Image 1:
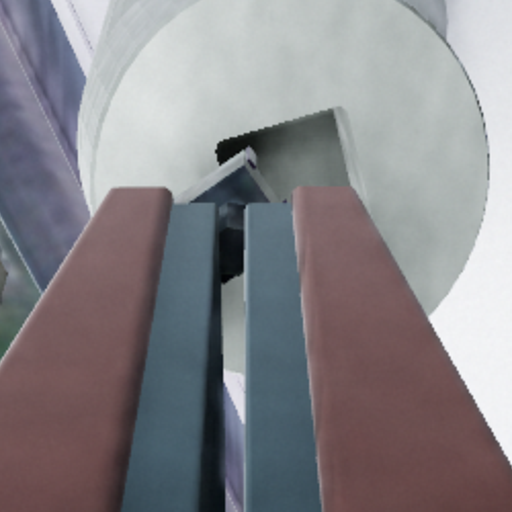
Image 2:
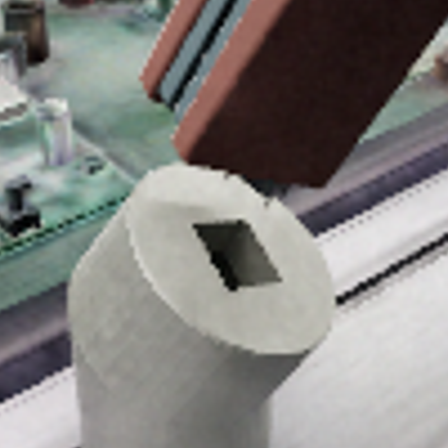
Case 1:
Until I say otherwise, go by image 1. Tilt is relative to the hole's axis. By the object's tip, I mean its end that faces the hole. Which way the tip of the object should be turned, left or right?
It should be turned to the left.
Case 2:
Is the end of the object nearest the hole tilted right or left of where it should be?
right
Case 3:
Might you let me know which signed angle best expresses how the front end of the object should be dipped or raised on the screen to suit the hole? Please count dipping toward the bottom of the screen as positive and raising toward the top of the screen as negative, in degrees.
+4°
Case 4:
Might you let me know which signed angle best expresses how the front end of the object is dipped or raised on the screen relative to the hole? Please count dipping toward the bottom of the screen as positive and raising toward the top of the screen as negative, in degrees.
-4°
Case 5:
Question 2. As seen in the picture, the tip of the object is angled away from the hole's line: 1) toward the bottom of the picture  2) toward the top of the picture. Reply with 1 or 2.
2
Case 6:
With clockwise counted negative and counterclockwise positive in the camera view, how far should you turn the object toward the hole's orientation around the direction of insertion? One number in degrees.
-21°
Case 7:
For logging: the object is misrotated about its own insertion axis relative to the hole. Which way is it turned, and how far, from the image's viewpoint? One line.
counterclockwise 21 degrees
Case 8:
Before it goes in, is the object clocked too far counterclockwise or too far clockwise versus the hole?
counterclockwise
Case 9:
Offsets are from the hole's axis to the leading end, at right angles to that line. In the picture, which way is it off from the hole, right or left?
left
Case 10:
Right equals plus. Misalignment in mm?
-5.6 mm
